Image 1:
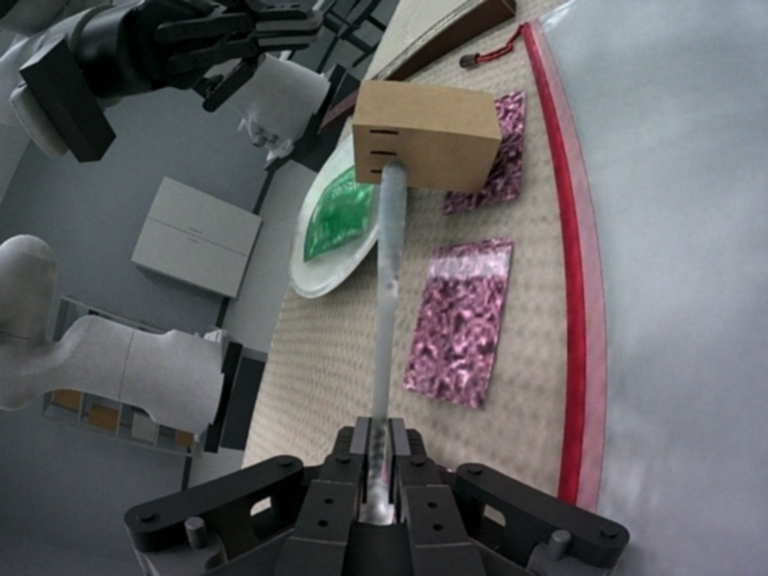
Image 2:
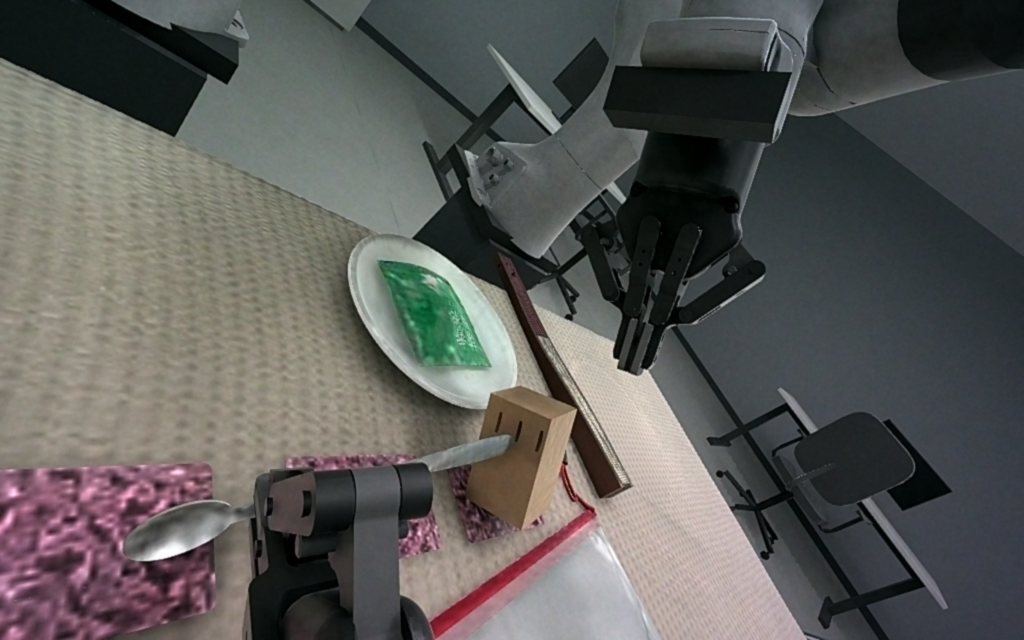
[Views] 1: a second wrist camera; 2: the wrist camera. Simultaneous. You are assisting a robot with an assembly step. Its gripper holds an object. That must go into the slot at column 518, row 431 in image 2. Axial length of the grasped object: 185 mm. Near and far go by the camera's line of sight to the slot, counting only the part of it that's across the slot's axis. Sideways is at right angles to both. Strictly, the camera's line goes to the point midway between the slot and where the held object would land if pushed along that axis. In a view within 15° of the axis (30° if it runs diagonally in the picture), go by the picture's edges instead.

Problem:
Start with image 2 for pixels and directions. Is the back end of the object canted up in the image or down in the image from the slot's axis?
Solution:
Up
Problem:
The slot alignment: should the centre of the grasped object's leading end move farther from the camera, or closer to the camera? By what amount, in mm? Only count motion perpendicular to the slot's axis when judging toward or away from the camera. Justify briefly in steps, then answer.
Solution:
Image 2: leading end at (512, 442), slot at (518, 431)
Image 1: leading end at (395, 160), slot at (383, 152)
Let g be the gap along the axis, d the offset away from image 2's camera, and s the offset downward in image 2
s ≈ 4.4 mm
In image 2 it looks 6.2 mm out along the axis: 0.52 g + 0.85 d - 0.01 s = 6.2
In image 1 it looks 6.6 mm across the axis (right is positive): 0.72 d + 0.69 s = 6.6
Solving: g = 3.9 mm, d = 4.9 mm
Answer: 4.9 mm closer
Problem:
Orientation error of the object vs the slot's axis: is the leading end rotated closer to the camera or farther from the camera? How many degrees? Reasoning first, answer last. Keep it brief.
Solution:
If it were straight, the object would be seen about 33° from end-on
It's seen about 41° from end-on
Its back end leans 41 - 33 = 8° farther from the camera, so its leading end points closer to the camera
Answer: 8 degrees closer
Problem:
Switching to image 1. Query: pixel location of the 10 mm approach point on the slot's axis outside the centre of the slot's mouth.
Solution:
(382, 166)
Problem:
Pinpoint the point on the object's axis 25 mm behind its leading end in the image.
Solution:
(392, 202)
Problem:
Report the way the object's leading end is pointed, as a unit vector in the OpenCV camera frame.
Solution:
[0.06, -0.97, 0.23]
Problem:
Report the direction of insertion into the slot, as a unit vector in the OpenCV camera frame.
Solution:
[0.08, -0.91, 0.40]
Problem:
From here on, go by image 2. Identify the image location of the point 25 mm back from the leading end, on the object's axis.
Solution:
(484, 449)
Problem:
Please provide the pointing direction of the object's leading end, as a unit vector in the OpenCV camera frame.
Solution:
[0.64, 0.05, 0.77]
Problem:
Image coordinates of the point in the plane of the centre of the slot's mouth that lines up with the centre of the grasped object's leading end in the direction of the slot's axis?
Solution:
(515, 441)
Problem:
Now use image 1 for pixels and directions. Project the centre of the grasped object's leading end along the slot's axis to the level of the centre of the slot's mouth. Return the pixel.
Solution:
(395, 154)
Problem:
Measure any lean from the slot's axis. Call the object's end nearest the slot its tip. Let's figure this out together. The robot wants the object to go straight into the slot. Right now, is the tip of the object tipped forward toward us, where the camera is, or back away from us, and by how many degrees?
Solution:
Forward toward us, 10 degrees.
